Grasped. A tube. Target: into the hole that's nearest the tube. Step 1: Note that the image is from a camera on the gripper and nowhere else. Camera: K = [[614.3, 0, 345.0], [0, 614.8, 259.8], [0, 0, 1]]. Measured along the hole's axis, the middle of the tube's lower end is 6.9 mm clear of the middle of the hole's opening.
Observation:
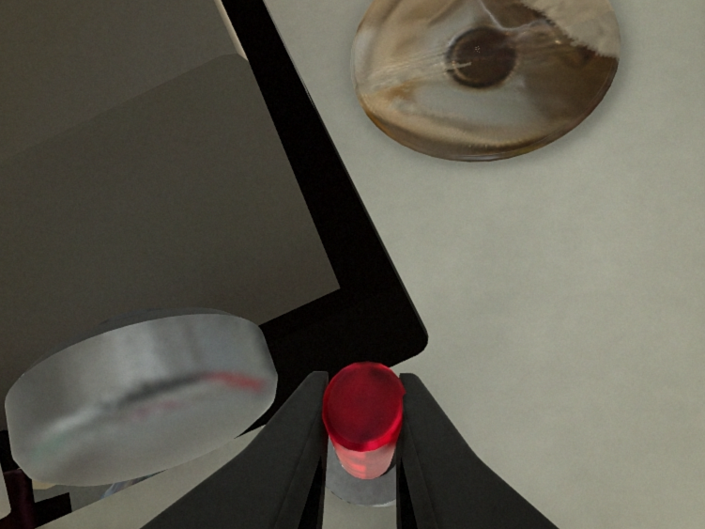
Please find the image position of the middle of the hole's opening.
(366, 443)
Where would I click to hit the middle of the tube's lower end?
(365, 453)
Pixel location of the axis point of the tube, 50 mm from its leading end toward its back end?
(352, 418)
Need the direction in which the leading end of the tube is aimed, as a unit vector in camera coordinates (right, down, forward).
[0.07, 0.41, 0.91]
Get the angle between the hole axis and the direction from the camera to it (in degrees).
11°
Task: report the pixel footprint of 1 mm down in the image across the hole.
3.9
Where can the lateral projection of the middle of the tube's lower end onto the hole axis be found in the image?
(362, 440)
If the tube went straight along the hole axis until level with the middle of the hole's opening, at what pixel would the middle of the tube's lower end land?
(369, 455)
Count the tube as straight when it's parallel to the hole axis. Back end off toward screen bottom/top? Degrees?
Toward screen top, 2°
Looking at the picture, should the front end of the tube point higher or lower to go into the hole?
higher
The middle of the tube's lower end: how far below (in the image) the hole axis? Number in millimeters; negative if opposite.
+3.0
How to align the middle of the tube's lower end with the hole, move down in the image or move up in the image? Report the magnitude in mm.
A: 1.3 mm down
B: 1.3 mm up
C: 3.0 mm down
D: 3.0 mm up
D
